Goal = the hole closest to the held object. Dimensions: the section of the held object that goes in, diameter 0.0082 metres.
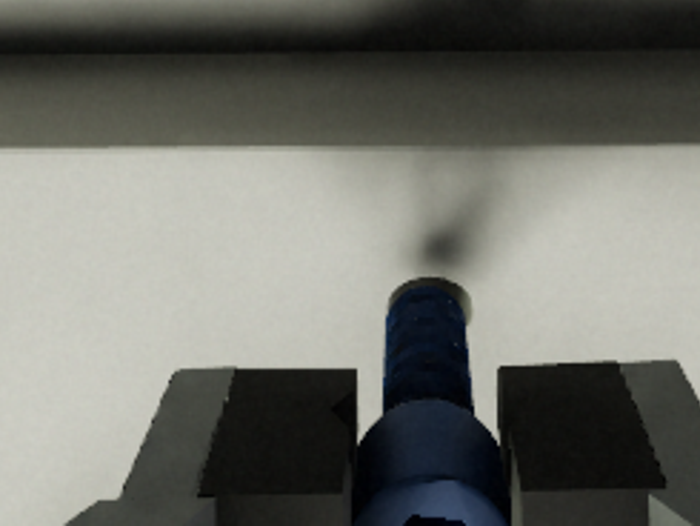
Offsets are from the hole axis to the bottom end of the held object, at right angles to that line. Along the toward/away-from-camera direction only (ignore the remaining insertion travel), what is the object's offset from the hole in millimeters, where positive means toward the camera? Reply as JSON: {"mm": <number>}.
{"mm": 4.0}
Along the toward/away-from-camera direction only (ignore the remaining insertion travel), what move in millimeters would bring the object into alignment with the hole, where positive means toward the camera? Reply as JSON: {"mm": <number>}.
{"mm": -4.0}
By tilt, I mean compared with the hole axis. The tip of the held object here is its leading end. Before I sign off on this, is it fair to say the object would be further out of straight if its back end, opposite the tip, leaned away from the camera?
No
